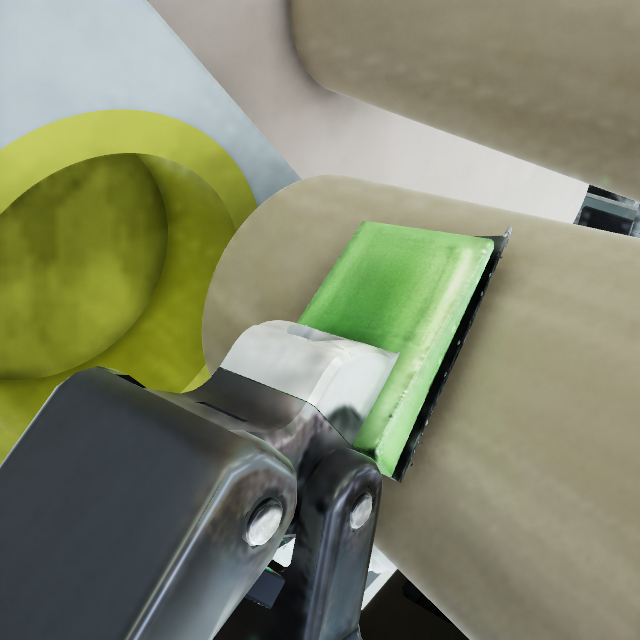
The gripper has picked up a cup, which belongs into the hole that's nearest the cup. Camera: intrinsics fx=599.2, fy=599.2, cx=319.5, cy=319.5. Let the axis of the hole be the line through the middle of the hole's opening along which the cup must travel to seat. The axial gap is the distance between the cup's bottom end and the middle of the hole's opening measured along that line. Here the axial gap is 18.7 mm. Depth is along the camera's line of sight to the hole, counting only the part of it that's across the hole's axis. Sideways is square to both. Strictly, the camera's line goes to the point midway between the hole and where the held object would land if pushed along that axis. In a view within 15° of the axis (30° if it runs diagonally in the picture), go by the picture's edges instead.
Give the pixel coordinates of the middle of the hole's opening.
[121, 308]

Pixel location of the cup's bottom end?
[306, 299]

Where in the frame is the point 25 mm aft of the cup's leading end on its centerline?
[375, 336]

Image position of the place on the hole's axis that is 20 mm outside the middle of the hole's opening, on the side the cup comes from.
[173, 345]

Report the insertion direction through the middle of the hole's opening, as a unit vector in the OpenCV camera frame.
[-0.73, -0.40, 0.55]

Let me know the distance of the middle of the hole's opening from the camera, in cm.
14.5 cm

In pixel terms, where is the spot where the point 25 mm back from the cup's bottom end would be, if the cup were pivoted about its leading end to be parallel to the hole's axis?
[380, 339]

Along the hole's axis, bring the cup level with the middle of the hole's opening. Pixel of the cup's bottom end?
[258, 273]

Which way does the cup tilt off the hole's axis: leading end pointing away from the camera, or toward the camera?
away

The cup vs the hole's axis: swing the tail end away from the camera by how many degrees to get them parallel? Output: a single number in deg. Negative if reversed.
6

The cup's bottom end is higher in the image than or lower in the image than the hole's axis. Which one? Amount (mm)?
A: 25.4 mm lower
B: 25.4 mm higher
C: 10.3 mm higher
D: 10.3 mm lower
B

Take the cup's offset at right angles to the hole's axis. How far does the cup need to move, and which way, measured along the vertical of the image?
25.4 mm toward the bottom

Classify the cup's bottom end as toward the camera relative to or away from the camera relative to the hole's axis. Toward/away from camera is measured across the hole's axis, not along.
away

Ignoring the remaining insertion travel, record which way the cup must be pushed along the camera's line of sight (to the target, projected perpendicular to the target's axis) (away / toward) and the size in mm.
Toward, 33.8 mm
